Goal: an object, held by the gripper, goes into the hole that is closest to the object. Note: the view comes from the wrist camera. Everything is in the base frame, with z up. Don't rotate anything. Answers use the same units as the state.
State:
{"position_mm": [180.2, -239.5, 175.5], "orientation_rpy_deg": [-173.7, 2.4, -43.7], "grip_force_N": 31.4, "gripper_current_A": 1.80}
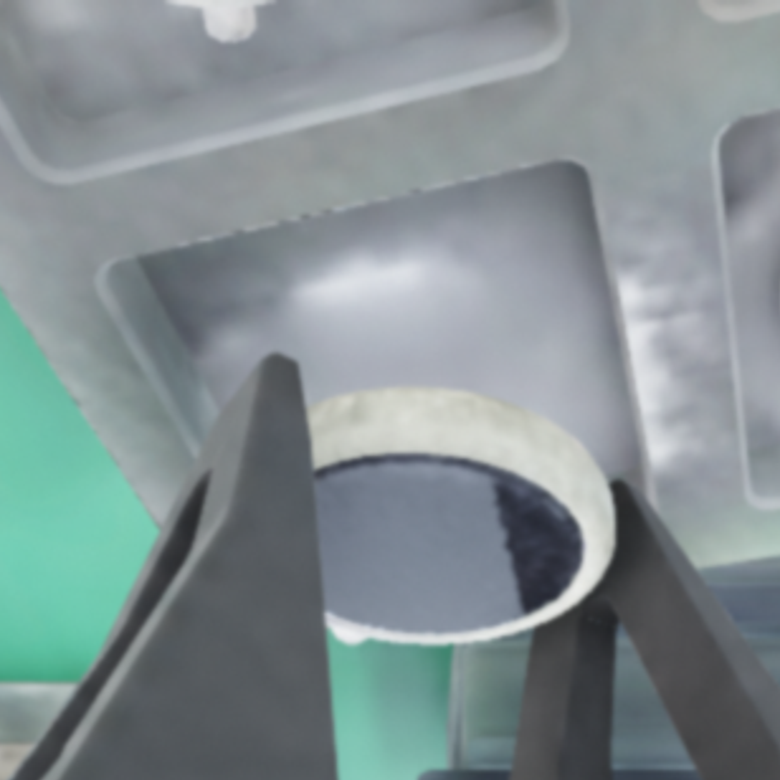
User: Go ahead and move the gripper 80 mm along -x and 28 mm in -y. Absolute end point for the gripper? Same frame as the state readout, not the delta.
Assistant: [100.2, -267.5, 175.5]
